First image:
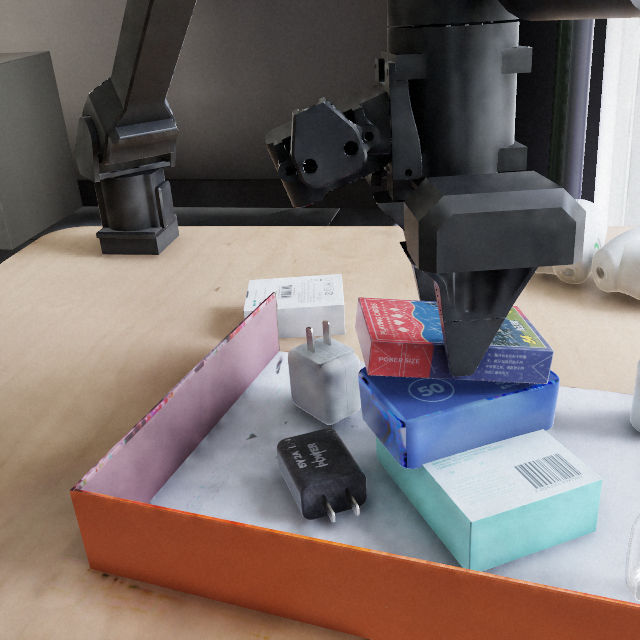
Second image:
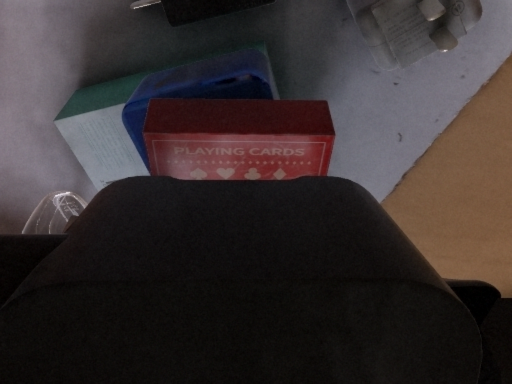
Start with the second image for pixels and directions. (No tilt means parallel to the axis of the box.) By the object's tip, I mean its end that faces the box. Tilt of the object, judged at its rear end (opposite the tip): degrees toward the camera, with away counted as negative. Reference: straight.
-8°

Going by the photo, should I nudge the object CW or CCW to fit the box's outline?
Nudge it 17° CCW.

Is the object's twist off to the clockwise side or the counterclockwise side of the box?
clockwise

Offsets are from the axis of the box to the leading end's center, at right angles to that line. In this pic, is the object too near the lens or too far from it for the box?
Too near

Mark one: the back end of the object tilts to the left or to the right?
right

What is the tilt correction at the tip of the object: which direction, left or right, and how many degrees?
Right, 4°

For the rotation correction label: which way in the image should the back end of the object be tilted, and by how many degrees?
Left, 4°

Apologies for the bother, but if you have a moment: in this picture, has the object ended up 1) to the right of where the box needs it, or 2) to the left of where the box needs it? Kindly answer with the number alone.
1
